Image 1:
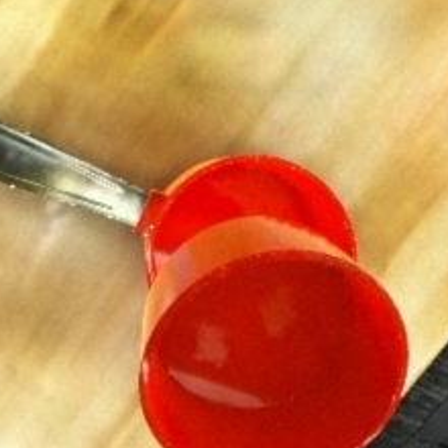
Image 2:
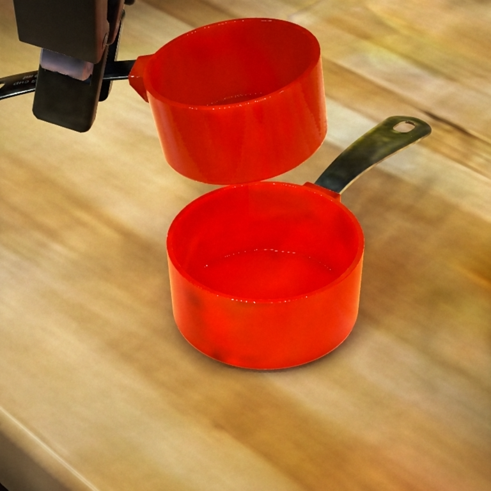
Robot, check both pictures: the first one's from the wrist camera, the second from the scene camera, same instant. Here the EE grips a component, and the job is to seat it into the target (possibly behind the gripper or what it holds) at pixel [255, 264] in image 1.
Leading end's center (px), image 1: (254, 321)
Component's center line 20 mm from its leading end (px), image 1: (269, 357)
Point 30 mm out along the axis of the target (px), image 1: (279, 285)
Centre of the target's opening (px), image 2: (265, 238)
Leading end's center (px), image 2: (245, 140)
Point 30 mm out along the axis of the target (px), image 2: (265, 172)
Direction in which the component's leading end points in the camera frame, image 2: [0.16, 0.80, 0.58]
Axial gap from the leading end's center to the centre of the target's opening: 37 mm
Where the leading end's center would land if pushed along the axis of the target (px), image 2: (246, 222)
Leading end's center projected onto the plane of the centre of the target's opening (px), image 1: (230, 288)
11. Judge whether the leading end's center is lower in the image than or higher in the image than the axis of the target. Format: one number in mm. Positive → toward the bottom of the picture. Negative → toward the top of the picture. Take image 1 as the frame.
9
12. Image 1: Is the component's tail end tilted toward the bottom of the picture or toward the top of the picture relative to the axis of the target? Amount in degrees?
Down, 9°
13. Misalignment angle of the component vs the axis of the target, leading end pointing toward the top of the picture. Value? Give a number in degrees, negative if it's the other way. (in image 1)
9
